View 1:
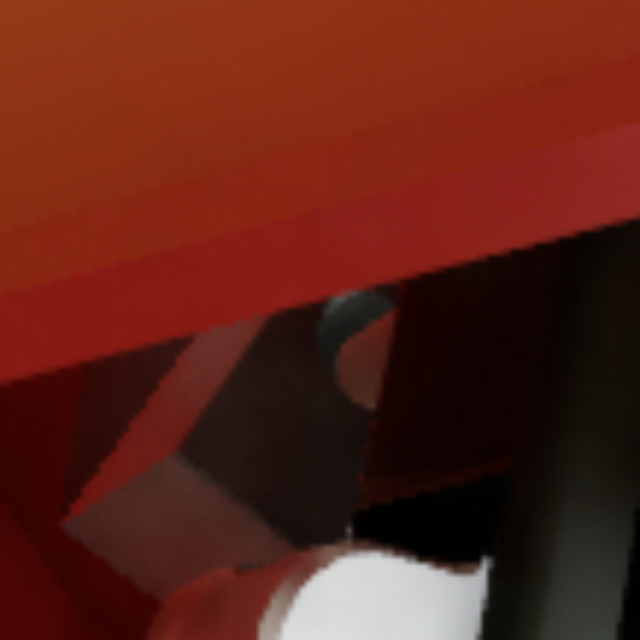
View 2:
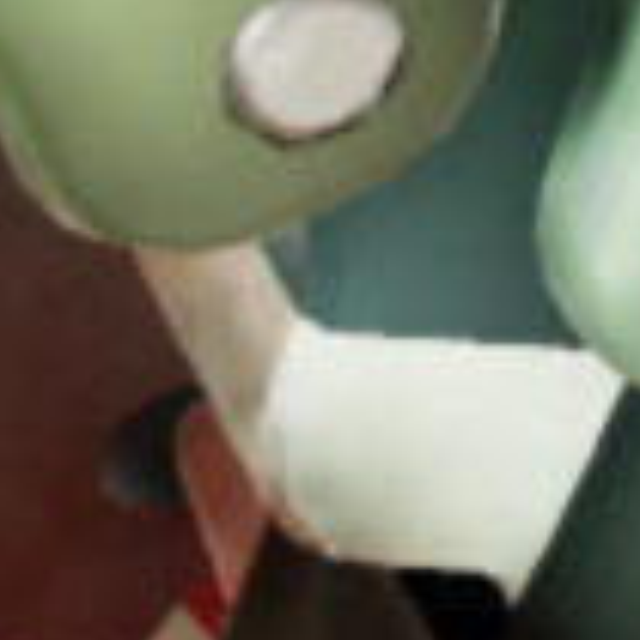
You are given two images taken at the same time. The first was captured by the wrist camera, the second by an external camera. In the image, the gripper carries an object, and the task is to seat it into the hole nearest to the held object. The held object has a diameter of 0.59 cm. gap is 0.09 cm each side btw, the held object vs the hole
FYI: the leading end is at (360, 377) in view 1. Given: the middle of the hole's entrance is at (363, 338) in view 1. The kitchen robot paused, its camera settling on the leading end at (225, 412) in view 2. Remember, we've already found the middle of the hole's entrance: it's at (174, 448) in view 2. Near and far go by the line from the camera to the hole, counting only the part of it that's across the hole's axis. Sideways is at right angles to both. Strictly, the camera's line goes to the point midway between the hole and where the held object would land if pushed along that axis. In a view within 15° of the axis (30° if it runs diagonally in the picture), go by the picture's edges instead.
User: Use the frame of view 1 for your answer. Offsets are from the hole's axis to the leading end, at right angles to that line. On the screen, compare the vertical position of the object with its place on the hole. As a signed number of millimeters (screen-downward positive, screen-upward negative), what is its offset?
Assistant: +2.5 mm

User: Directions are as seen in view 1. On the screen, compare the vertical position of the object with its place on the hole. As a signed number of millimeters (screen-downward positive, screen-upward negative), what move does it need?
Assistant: -2.5 mm

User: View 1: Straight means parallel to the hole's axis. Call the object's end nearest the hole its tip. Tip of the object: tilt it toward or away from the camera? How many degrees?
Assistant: Away, 11°

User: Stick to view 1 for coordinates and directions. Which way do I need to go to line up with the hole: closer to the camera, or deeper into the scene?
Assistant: Deeper into the scene.

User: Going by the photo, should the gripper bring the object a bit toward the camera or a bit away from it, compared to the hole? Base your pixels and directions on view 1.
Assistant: A bit away from the camera, 3.1 mm.

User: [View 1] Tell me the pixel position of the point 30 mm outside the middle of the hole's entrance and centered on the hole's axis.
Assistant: (549, 222)

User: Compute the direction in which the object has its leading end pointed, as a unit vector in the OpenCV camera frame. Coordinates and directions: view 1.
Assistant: [-0.55, 0.31, 0.77]

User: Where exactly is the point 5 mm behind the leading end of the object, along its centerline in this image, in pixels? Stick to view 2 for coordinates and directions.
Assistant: (256, 490)

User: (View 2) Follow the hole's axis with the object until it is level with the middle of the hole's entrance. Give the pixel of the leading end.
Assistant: (204, 383)

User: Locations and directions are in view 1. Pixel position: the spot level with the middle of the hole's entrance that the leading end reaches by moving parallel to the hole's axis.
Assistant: (348, 383)
